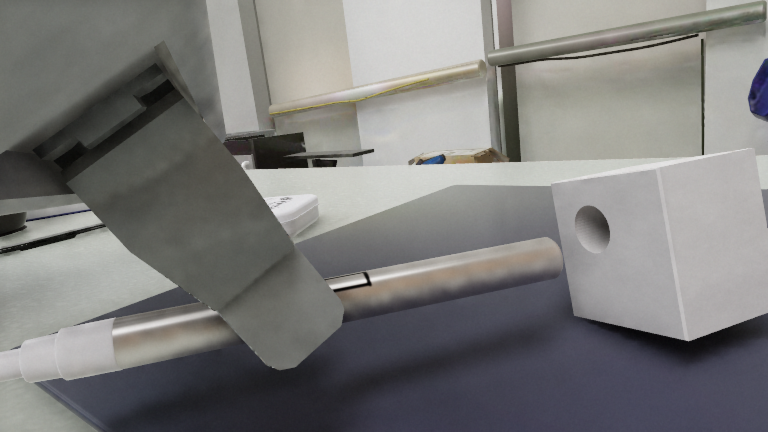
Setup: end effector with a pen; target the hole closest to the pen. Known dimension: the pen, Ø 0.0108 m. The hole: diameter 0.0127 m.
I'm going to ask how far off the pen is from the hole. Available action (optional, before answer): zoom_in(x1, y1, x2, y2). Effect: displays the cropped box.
zoom_in(410, 130, 680, 400)
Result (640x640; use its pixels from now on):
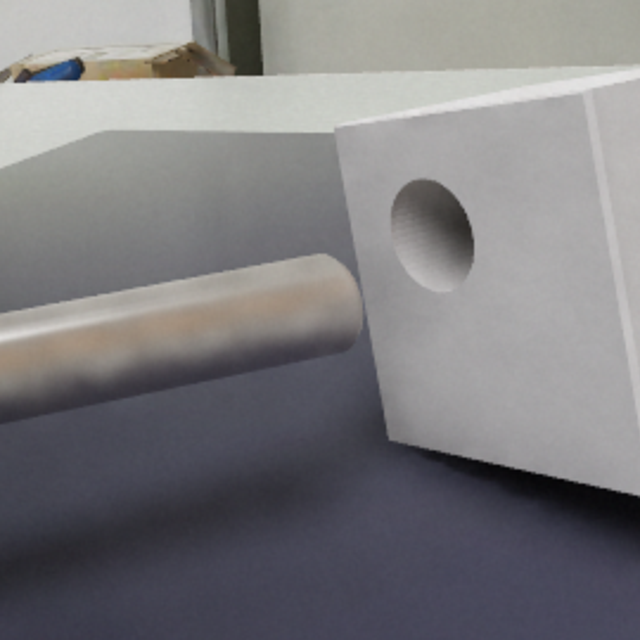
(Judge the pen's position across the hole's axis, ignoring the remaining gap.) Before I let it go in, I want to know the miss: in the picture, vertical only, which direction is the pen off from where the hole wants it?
Down
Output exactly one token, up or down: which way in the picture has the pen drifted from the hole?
down
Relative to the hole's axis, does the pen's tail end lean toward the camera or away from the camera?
Away
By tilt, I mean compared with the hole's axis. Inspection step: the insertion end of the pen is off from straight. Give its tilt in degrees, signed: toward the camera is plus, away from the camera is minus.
4°
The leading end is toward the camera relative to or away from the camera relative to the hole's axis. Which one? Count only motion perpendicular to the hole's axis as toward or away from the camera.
Away
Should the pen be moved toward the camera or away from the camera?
toward the camera
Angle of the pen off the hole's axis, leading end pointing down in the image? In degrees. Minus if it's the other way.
3
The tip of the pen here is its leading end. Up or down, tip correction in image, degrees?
Up 3°
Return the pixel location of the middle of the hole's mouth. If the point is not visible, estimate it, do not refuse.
(430, 235)
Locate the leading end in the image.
(337, 301)
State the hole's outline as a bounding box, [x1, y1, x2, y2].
[390, 178, 474, 291]
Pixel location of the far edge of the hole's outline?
(393, 245)
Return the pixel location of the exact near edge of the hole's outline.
(470, 224)
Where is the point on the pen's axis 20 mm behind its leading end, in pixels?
(169, 335)
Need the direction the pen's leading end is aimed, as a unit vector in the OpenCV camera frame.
[0.95, -0.15, 0.27]
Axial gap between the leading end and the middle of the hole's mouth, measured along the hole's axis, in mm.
13 mm
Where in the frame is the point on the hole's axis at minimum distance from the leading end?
(334, 259)
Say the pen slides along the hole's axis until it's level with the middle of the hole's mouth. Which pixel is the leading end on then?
(433, 276)
